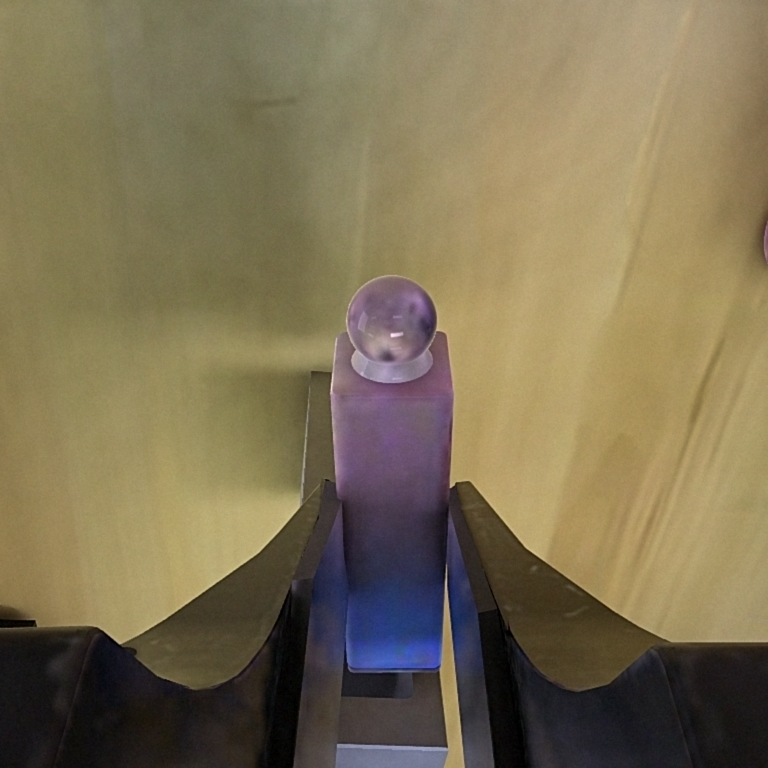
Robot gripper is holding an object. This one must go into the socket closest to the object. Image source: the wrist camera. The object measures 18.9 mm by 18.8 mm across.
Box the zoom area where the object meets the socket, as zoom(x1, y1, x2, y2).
zoom(170, 290, 560, 680)
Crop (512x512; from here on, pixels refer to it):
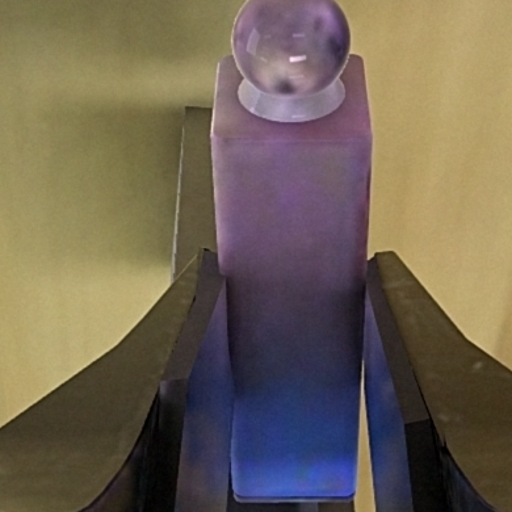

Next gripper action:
Swing the object's rear end 7° right, pivoting on its leading end. Twist it 2° counterclockwise, as seen from its rear end. Move the object 5.0 mm left. Then push it straight in.

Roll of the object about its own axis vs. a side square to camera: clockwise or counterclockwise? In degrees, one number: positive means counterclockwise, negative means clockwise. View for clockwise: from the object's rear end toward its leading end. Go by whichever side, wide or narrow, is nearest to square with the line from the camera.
0

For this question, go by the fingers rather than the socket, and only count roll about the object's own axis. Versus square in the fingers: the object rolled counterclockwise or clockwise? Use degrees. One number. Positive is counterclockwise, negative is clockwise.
0
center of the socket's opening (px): [257, 482]
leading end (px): [294, 452]
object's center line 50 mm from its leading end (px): [292, 209]
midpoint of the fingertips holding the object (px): [292, 245]
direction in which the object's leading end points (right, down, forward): [0.01, 0.82, 0.58]
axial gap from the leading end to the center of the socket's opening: 9.5 mm
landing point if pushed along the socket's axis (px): [287, 489]
